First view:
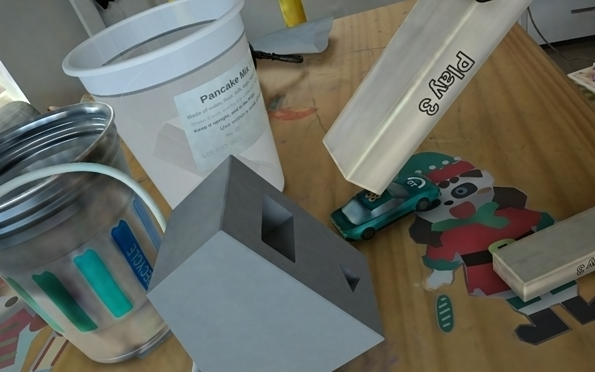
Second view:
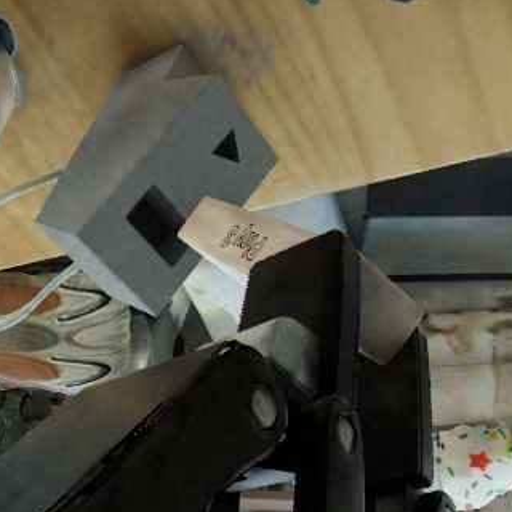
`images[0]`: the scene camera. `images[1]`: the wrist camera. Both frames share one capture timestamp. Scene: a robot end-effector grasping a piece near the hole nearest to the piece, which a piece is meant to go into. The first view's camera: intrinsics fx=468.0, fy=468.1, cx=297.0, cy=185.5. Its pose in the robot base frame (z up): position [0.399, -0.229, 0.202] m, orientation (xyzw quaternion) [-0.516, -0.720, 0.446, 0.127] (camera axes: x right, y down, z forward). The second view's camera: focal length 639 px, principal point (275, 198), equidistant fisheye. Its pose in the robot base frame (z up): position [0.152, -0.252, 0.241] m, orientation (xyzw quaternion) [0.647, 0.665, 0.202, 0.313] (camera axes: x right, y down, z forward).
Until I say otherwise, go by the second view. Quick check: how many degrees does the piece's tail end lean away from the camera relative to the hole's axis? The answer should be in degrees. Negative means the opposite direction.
-12.7
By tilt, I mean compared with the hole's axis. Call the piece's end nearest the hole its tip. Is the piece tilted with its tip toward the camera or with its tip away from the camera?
It's tilted 12.7° with its tip away from the camera.
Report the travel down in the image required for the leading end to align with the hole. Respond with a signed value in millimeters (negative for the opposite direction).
0.0
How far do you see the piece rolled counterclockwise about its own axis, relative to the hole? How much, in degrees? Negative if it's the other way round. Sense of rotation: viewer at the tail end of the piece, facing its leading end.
+8.3
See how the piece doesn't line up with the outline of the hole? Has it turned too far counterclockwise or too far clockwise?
counterclockwise
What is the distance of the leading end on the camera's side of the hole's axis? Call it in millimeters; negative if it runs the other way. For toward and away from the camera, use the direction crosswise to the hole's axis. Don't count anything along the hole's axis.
+0.2
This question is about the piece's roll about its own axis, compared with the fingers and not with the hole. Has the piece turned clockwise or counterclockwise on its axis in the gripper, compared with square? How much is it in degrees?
7.2 degrees counterclockwise
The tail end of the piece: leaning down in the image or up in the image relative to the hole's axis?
Down
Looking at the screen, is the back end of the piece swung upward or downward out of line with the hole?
downward
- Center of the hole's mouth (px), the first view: (278, 226)
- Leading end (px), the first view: (349, 167)
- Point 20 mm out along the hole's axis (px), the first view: (319, 193)
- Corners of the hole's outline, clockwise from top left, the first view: (262, 192), (293, 214), (295, 263), (261, 240)
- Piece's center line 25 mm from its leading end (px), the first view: (396, 103)
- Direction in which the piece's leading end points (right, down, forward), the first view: [-0.53, 0.77, 0.36]
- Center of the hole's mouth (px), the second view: (163, 226)
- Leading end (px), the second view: (221, 239)
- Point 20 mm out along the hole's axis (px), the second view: (196, 233)
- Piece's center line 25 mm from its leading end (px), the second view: (258, 257)
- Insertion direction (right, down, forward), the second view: [-0.66, -0.08, 0.75]
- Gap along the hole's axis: 33.8 mm
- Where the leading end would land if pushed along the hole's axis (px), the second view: (162, 226)
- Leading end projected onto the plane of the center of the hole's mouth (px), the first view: (278, 225)
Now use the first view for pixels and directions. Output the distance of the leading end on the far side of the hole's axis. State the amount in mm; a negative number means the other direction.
+0.1
